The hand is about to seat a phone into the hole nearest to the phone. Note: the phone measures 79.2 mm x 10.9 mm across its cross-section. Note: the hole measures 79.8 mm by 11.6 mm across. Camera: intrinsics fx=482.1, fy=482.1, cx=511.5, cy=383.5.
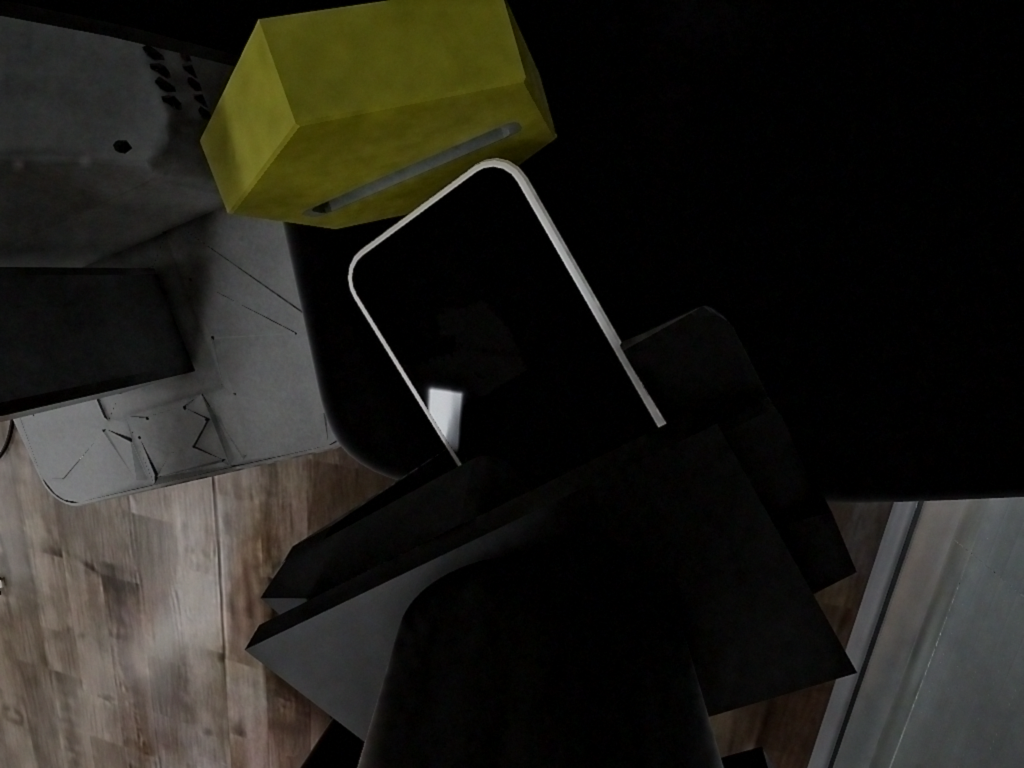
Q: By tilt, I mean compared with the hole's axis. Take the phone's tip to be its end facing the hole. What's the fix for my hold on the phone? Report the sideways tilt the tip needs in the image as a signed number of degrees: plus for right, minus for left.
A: 13°

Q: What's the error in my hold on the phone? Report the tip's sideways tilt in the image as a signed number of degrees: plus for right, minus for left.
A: -13°

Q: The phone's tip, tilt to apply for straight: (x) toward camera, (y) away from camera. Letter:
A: x

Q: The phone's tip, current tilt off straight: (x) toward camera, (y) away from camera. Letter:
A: y

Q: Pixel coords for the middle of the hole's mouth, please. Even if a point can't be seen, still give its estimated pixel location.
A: (406, 173)

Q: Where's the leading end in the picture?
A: (418, 209)

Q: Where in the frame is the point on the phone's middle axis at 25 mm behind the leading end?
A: (453, 269)

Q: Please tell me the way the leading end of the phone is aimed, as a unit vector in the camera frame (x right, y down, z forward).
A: [-0.51, -0.86, -0.08]

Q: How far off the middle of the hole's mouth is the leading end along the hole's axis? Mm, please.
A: 13.0 mm

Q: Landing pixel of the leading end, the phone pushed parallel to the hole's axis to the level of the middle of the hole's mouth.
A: (406, 174)
